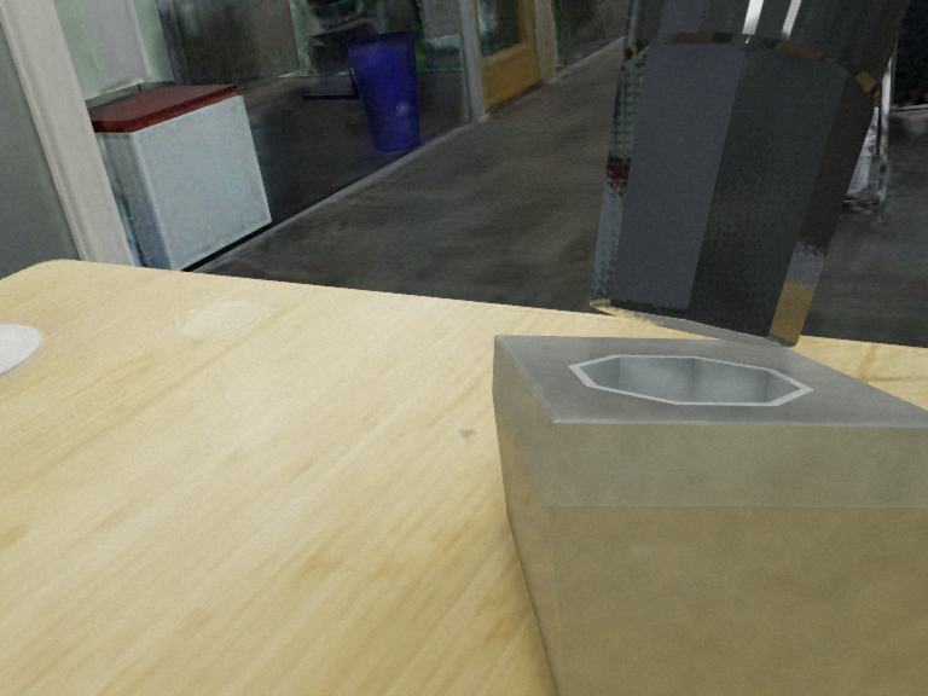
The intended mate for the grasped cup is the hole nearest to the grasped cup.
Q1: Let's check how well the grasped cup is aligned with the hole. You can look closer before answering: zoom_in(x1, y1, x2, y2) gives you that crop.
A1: zoom_in(388, 0, 928, 540)
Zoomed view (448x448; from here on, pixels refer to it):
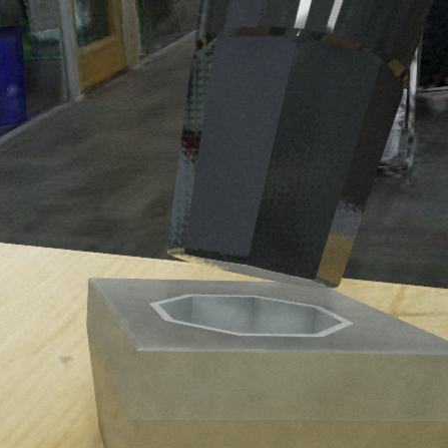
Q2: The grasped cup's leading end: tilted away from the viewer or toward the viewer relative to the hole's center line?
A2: toward
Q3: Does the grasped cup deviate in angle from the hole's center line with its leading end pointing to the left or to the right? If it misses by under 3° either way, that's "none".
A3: left
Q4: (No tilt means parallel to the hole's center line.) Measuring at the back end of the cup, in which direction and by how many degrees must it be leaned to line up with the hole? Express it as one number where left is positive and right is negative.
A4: +8°
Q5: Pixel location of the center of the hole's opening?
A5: [247, 313]
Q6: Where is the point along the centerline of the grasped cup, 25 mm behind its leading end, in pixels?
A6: [267, 194]
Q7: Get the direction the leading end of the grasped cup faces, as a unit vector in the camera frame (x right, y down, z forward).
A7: [-0.22, 0.98, 0.01]
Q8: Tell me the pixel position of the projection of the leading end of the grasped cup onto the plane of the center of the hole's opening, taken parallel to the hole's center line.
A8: [246, 312]
